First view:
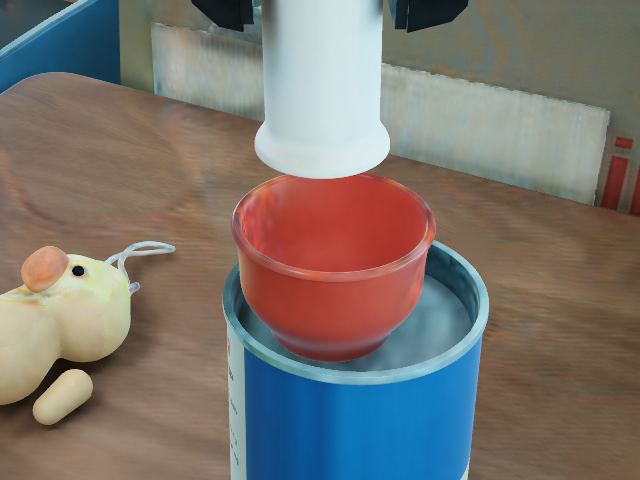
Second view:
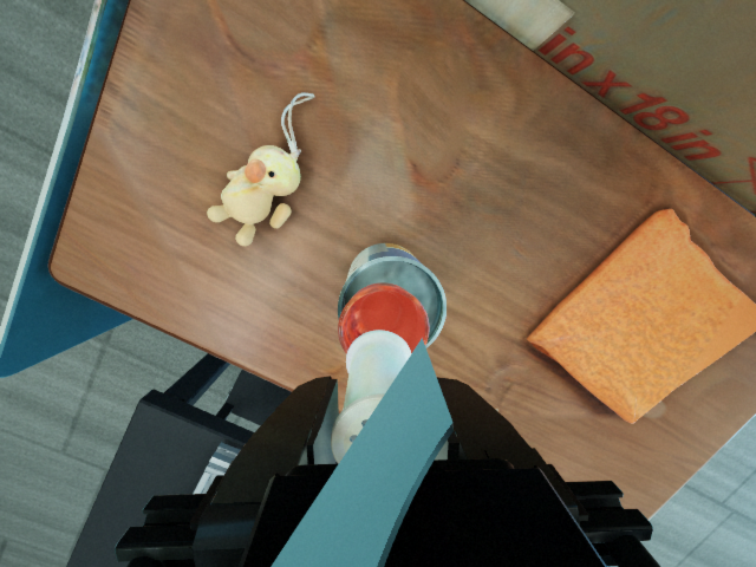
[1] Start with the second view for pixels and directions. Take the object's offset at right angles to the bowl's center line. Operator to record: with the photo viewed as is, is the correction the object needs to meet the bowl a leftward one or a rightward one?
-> Rightward

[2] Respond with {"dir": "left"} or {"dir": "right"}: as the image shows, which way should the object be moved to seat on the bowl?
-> {"dir": "right"}

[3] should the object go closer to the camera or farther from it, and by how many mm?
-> closer to the camera, 4.5 mm
